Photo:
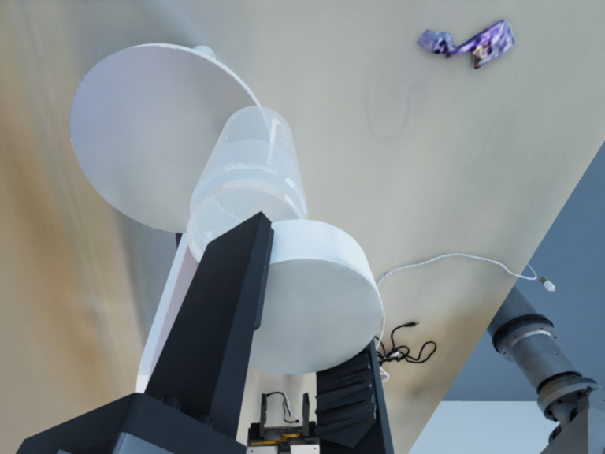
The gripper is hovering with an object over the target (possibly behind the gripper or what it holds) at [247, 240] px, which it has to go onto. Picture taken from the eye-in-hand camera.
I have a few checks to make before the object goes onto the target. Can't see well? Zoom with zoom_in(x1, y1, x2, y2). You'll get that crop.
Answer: zoom_in(140, 124, 470, 454)
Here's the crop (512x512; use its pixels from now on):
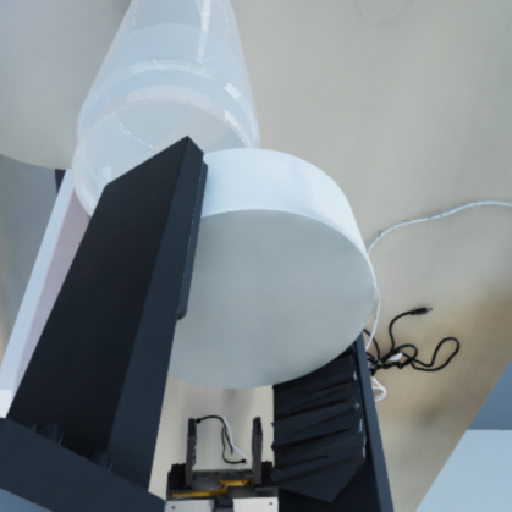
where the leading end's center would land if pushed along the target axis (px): x=236, y=181
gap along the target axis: 32.8 mm
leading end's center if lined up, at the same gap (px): x=159, y=243
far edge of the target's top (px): x=168, y=248
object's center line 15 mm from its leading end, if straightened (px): x=244, y=280
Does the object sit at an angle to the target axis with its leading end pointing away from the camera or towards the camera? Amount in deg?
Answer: 0.5° away
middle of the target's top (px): x=166, y=180
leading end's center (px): x=241, y=243
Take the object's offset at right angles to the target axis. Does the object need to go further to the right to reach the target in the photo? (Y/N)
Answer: N
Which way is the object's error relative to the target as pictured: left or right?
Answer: Right
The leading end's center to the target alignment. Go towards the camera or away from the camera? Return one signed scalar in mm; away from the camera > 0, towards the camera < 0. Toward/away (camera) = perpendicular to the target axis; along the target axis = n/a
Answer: -0.2
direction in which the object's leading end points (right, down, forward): [-0.08, -0.54, 0.84]
